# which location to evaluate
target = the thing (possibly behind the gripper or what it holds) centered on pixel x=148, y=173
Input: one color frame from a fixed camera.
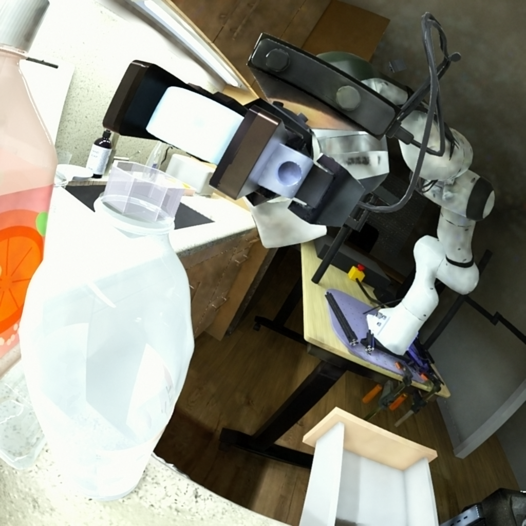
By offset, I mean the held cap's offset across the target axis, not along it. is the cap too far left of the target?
no
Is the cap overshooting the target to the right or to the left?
right
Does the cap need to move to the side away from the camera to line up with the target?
Yes
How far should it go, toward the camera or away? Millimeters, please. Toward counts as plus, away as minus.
-6.1 mm
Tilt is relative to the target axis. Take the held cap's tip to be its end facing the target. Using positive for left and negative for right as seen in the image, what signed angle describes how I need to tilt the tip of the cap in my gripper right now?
-3°
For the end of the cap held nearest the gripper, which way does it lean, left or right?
right
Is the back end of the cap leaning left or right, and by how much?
Right, 3°
